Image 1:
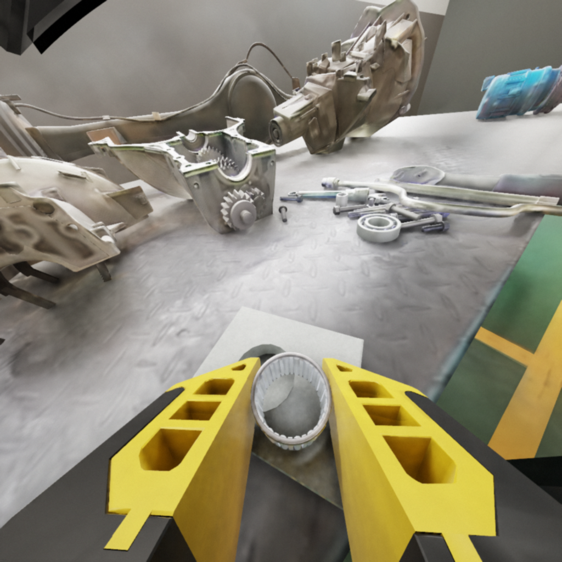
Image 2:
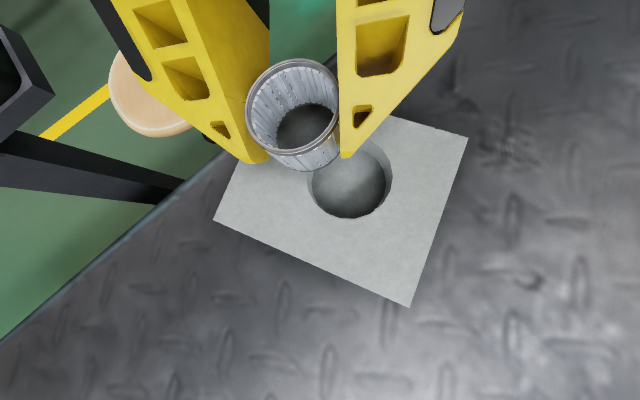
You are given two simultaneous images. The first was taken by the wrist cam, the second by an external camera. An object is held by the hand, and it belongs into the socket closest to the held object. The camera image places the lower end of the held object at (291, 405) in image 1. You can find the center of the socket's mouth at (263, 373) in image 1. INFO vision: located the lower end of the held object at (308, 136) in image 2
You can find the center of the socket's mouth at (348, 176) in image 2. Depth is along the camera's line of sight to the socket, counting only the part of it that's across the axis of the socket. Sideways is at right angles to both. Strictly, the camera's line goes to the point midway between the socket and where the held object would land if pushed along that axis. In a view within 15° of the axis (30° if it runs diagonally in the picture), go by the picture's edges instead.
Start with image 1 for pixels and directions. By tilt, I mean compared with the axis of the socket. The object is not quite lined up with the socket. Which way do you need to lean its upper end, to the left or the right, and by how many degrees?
To the left, 4°
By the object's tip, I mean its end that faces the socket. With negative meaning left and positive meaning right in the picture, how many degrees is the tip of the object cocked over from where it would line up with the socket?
-4°
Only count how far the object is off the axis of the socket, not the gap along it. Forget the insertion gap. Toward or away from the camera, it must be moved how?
Away from the camera
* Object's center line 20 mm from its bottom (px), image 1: (290, 392)
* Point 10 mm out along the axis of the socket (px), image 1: (259, 366)
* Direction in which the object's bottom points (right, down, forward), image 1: [0.06, 0.74, 0.67]
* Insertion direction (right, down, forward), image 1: [0.13, 0.73, 0.68]
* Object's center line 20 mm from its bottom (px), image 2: (292, 109)
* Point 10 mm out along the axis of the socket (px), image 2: (348, 169)
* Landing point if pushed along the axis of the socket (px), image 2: (310, 140)
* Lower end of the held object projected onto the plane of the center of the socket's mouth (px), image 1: (292, 408)
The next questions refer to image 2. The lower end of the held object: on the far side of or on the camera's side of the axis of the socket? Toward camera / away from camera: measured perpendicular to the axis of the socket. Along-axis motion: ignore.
Far side
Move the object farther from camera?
No
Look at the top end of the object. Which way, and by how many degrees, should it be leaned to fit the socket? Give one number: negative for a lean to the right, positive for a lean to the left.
-4°
